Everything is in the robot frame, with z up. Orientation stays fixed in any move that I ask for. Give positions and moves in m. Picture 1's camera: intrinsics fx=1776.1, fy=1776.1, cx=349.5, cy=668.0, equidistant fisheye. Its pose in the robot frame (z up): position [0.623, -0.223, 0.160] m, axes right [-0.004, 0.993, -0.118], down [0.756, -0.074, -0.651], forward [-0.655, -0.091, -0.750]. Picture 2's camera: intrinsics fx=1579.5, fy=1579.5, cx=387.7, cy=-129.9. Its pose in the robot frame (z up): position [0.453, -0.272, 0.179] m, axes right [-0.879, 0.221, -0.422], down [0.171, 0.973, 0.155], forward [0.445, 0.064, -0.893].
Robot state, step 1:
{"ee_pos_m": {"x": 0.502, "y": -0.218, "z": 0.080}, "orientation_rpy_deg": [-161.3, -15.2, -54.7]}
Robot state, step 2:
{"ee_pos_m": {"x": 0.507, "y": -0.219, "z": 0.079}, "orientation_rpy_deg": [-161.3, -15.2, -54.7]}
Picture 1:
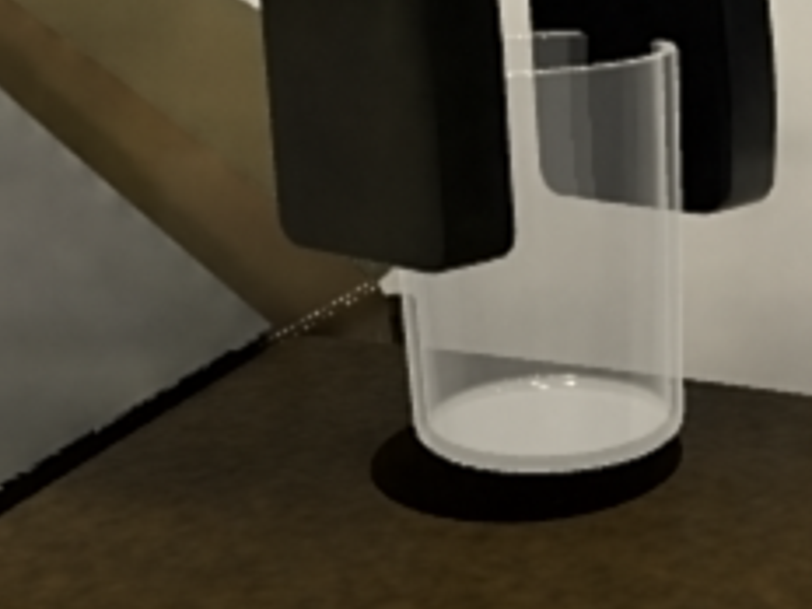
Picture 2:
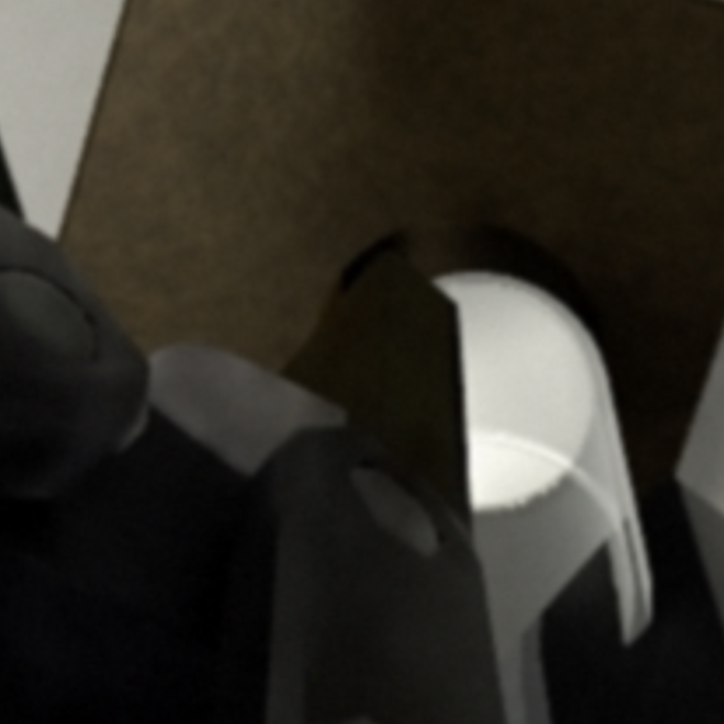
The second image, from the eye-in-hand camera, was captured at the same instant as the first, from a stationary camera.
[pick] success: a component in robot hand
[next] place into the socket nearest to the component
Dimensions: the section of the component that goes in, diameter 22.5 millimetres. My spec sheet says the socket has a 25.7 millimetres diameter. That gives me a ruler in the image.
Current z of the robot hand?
0.079 m
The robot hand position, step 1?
{"x": 0.502, "y": -0.218, "z": 0.080}
